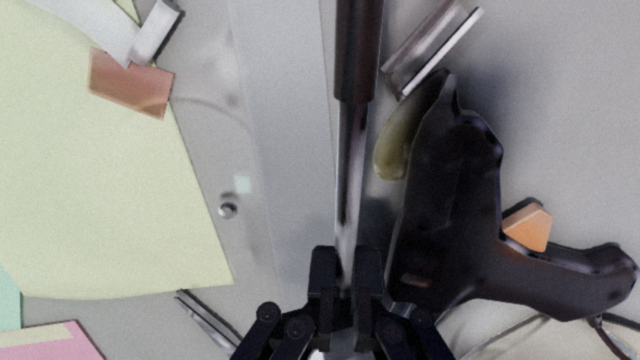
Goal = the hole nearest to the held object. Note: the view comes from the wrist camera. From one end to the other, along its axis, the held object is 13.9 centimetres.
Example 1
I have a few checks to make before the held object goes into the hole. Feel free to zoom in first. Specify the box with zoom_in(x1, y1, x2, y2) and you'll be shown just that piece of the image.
zoom_in(280, 220, 390, 330)
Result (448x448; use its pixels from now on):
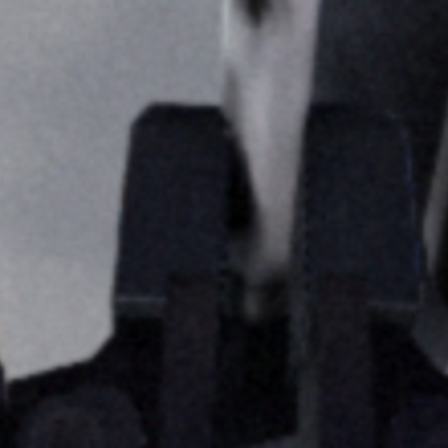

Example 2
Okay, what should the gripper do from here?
Tilt the held object's back end 8 deg toward the camera, pivoting on its leading end. Move the held object 1.6 mm right and 3.1 mm toward the camera. Then slide it straight in.

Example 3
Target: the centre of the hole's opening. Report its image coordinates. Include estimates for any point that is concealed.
[267, 356]

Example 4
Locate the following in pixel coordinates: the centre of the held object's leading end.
[253, 298]

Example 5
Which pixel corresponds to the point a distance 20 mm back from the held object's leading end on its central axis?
[261, 171]

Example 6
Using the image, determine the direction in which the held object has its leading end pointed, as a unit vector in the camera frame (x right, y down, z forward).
[0.01, 0.78, 0.63]

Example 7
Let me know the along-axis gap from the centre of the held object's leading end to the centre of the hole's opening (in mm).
6.3 mm

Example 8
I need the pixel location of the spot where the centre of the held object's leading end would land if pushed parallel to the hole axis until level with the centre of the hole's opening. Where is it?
[252, 326]
